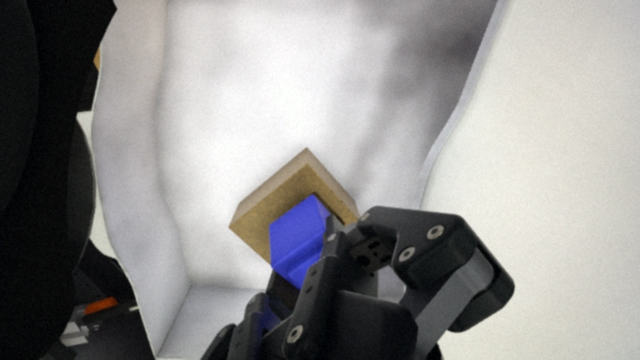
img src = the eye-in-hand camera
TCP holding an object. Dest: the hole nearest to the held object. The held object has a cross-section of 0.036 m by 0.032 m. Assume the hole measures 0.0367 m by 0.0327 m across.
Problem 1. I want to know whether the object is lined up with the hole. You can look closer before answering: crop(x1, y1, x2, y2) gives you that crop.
crop(210, 180, 380, 350)
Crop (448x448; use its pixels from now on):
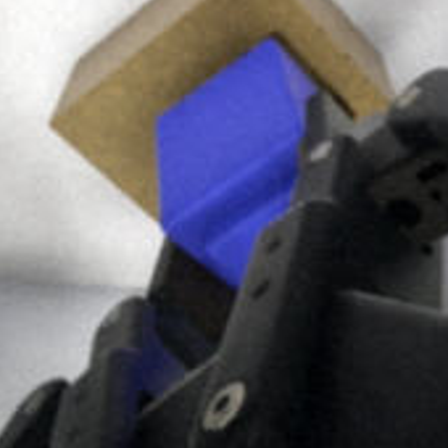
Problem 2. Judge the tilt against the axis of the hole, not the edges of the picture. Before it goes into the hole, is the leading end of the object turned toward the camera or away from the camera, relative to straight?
toward
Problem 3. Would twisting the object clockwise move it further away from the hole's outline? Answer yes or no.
Yes
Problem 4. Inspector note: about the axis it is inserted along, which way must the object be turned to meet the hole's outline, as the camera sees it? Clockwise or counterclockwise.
counterclockwise
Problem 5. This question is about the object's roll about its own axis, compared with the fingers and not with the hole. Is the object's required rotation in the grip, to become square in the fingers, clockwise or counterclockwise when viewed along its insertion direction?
Counterclockwise
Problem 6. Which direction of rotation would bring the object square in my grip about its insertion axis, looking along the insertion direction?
Counterclockwise
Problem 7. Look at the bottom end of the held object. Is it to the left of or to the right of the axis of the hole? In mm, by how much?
3.3 mm left
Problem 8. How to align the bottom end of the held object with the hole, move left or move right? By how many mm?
3.3 mm right
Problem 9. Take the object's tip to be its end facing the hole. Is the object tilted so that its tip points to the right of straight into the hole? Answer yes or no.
no
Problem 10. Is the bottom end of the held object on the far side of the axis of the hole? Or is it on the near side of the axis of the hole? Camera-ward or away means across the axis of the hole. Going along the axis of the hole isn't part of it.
near side
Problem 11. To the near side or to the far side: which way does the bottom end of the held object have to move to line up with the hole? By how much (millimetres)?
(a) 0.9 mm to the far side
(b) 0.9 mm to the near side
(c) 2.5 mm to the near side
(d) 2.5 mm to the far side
d
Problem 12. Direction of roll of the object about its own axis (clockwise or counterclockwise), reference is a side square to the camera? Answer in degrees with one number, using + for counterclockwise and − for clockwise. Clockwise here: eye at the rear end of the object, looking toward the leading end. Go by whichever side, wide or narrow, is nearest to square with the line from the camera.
27
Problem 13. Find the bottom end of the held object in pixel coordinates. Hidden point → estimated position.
[249, 116]
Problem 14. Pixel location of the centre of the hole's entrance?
[262, 115]
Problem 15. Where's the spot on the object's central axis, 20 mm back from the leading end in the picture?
[261, 167]
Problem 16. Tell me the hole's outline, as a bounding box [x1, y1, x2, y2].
[165, 27, 358, 195]
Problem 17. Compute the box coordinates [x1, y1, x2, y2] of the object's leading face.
[151, 32, 343, 192]
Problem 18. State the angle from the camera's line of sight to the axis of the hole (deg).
30
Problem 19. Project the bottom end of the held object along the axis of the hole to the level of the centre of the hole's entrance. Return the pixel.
[249, 106]
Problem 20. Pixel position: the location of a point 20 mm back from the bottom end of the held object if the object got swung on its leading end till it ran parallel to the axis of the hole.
[250, 161]
